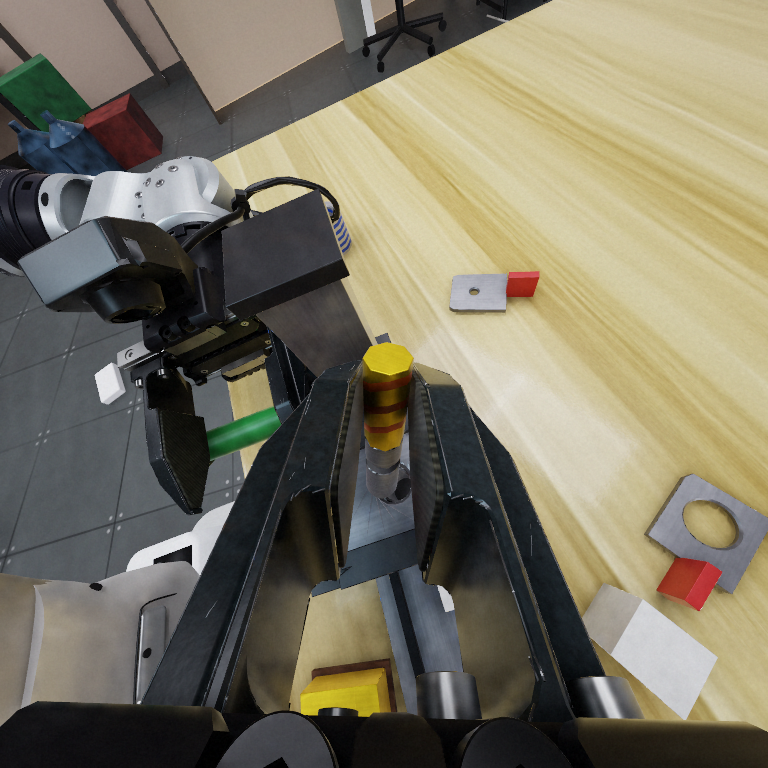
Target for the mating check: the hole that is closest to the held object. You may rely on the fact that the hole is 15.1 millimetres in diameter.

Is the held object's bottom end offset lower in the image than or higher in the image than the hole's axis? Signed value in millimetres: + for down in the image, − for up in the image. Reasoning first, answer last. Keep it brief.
Leading end at (381, 486), hole at (392, 482)
Gap along the axis ≈ 8.2 mm
Pushed straight in, it lands at (386, 488)
Its miss has a component of 5.0 px down in the image
Scale that way ≈ 2.51 px/mm
Offset = 5.0 / 2.51 = 2.0 mm
Final answer: 2.0
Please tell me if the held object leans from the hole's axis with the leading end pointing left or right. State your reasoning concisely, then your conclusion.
Leading end at (381, 486)
50 mm back along its center line: (386, 401)
If it were straight, that would be at (334, 464)
The difference has a component of 44.0 px right
At about 3.7 px/mm, that's 44.0 / 3.7 = 11.9 mm
Its rear end leans asin(11.9 / 50) = 14° that way, so its leading end points left
Final answer: Left
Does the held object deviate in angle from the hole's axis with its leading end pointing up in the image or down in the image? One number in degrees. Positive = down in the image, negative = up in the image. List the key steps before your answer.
Leading end at (381, 486)
50 mm back along its center line: (386, 401)
If it were straight, that would be at (334, 464)
The difference has a component of 64.7 px up in the image
At about 3.75 px/mm, that's 64.7 / 3.75 = 17.3 mm
Its rear end leans asin(17.3 / 50) = 20° that way, so its leading end points down in the image
Final answer: 20
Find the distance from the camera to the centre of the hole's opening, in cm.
13.1 cm
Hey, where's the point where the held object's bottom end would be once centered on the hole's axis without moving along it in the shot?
(388, 480)
